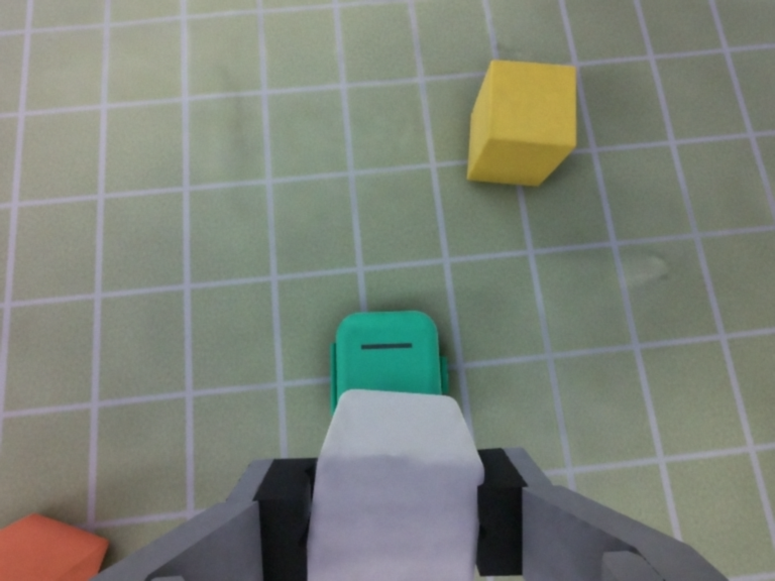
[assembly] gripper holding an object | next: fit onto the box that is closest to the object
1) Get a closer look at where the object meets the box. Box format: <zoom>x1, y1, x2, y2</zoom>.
<zoom>180, 191, 570, 581</zoom>
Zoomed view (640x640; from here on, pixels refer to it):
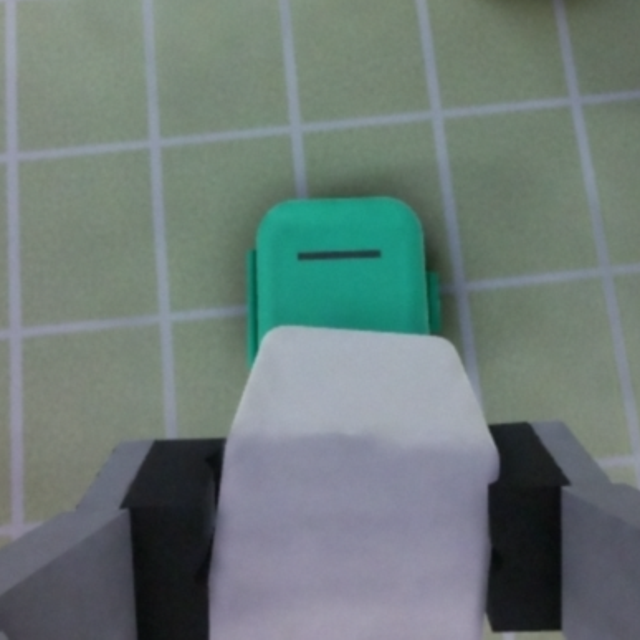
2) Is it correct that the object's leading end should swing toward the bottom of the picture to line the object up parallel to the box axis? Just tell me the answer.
Yes
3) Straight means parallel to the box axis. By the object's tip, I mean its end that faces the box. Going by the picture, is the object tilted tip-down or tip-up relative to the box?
tip-up
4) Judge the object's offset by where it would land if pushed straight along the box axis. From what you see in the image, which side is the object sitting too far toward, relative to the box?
The right
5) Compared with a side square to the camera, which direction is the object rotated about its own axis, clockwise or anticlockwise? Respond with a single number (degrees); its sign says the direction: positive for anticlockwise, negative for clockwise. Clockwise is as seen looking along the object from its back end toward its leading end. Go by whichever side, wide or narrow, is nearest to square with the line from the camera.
-12.0
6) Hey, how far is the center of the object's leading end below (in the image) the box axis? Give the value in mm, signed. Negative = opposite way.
16
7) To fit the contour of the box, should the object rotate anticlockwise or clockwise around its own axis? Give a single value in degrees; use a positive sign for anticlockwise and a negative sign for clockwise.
7.4
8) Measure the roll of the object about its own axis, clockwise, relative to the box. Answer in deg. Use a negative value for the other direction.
7.4
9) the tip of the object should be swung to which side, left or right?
right
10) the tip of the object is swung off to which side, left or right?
left
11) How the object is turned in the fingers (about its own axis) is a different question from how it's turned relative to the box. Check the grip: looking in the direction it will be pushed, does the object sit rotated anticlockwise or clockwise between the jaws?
It sits rotated clockwise between the jaws.
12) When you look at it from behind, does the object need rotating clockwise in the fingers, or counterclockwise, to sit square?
counterclockwise
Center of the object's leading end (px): (351, 423)
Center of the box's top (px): (341, 310)
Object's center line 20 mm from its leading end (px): (359, 494)
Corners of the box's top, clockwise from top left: (262, 212), (412, 206), (425, 413), (266, 420)
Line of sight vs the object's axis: 26.0 deg
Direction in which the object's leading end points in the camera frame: [-0.04, -0.03, 1.00]
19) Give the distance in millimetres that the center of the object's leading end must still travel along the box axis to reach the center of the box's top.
Unclear from nearly end-on: about 23 to 38 mm. A look from the side would settle it.
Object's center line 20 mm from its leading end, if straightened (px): (354, 464)
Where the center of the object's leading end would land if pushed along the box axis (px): (347, 383)
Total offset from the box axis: 16 mm
